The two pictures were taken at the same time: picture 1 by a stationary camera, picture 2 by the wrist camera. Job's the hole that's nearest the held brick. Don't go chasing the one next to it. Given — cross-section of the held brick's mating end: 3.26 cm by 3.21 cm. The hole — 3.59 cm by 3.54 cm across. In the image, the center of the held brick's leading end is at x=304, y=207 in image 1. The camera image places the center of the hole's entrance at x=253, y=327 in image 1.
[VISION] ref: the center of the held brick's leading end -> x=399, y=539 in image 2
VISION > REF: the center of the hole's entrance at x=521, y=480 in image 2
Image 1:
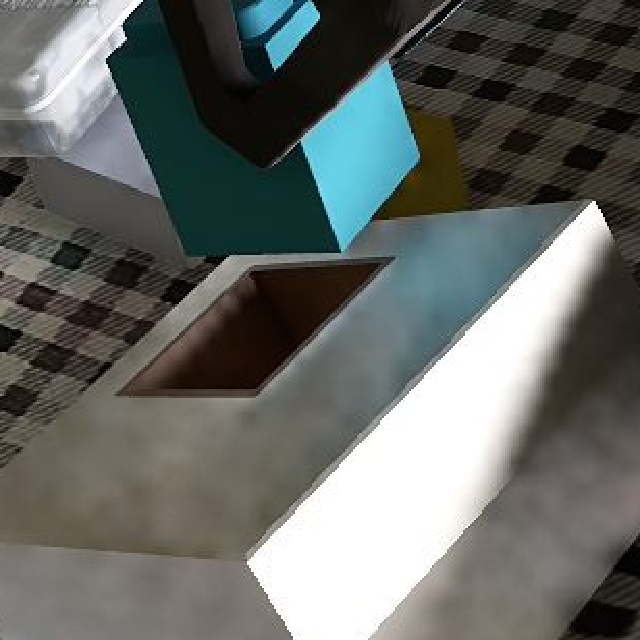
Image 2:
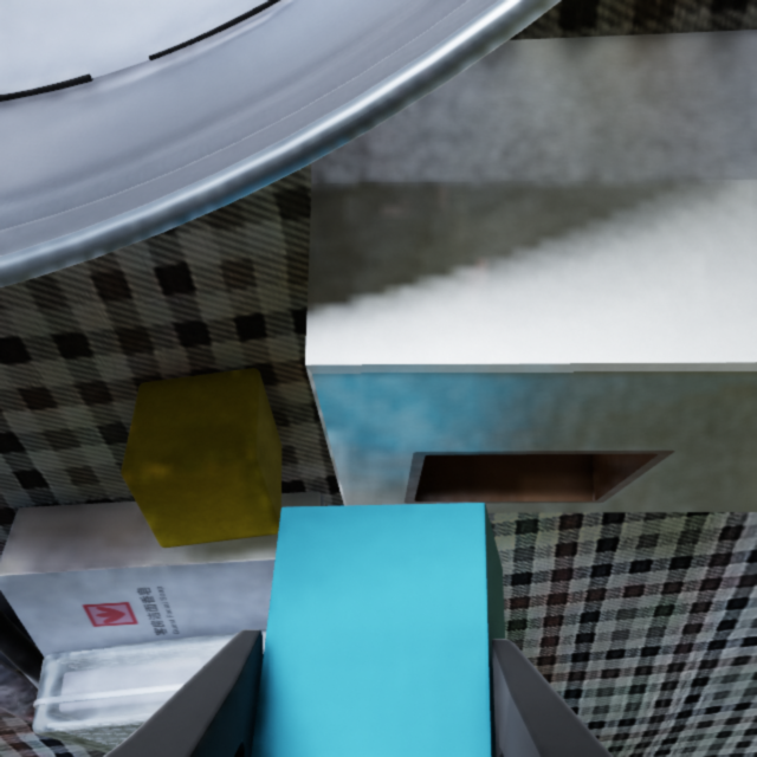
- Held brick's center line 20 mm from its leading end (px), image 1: x=268, y=105
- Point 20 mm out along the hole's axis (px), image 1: x=196, y=230
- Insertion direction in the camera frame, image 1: [0.49, 0.79, 0.36]
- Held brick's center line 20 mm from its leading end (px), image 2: x=393, y=664
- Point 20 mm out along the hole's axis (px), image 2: x=529, y=600
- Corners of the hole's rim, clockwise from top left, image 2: x=422, y=454, x=658, y=453, x=598, y=501, x=414, y=501
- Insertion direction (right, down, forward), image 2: [0.00, -0.94, 0.35]
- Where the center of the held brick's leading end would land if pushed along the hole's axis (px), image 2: x=398, y=480
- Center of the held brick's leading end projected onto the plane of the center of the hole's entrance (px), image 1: x=331, y=254
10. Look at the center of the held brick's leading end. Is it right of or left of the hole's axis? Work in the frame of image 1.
Right
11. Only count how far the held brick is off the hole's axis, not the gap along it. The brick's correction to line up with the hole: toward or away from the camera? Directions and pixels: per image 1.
Toward
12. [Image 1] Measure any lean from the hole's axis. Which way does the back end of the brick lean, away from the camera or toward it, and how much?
Toward the camera, 6 degrees.
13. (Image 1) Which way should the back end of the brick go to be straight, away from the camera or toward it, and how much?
Away from the camera, 6 degrees.
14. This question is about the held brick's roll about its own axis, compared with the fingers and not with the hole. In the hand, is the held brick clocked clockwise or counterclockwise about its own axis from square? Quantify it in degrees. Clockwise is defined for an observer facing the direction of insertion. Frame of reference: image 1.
14 deg counterclockwise
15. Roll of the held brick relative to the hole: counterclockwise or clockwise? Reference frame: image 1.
Counterclockwise
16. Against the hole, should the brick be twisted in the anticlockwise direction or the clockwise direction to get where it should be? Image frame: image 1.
clockwise
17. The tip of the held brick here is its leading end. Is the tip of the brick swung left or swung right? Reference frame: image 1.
It's swung left.
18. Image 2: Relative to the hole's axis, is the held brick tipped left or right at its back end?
Left
